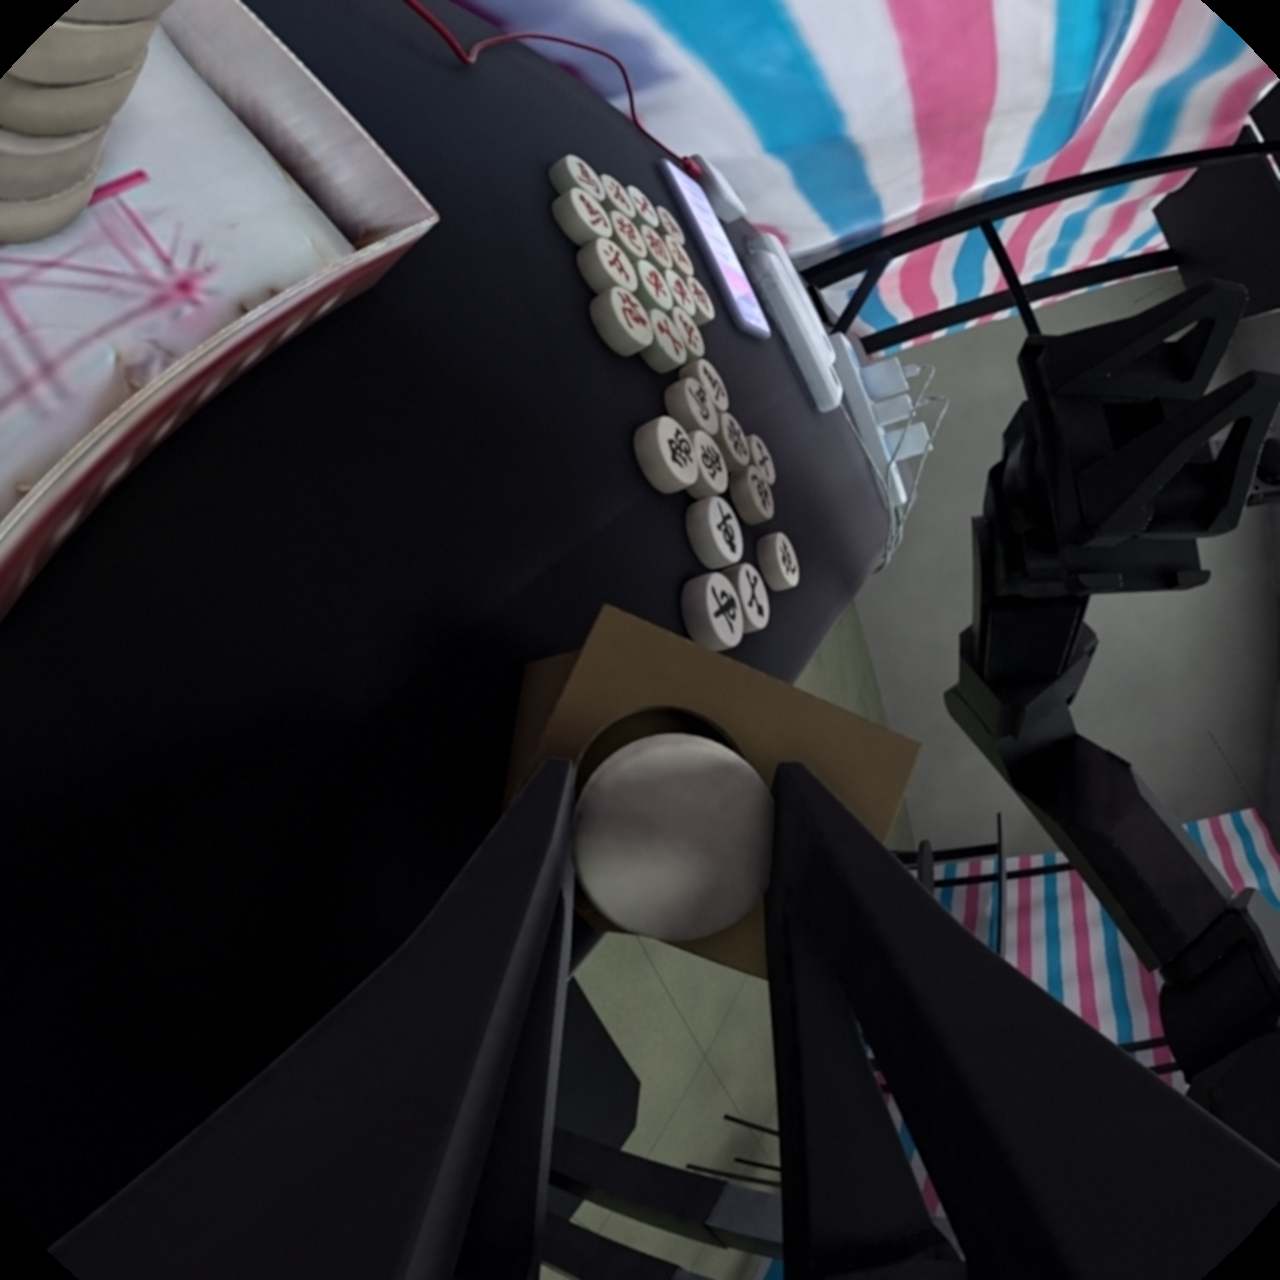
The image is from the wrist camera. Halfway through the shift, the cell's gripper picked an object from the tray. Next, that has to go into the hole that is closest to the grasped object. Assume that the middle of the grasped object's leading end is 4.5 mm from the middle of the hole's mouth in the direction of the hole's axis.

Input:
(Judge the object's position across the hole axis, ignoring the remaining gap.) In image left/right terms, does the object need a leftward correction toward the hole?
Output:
Yes
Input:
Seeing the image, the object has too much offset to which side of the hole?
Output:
The right
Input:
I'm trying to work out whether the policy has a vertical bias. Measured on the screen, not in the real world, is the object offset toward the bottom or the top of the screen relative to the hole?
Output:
Bottom
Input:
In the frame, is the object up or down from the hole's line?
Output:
It's down from the line in the frame.
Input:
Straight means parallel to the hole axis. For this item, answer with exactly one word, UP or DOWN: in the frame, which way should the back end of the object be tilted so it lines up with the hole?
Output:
UP
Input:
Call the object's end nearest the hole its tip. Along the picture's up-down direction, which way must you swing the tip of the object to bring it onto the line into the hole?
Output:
Downward
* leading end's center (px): (672, 826)
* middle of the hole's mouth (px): (661, 797)
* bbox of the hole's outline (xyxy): [568, 705, 752, 887]
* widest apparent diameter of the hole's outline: 185 px
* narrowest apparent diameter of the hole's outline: 181 px
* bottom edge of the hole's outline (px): (661, 887)
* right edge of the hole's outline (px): (753, 795)
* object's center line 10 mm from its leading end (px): (677, 846)
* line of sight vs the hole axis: 4°
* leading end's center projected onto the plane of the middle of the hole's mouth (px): (670, 822)
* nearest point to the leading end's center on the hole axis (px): (662, 799)
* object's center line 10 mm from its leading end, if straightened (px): (675, 835)
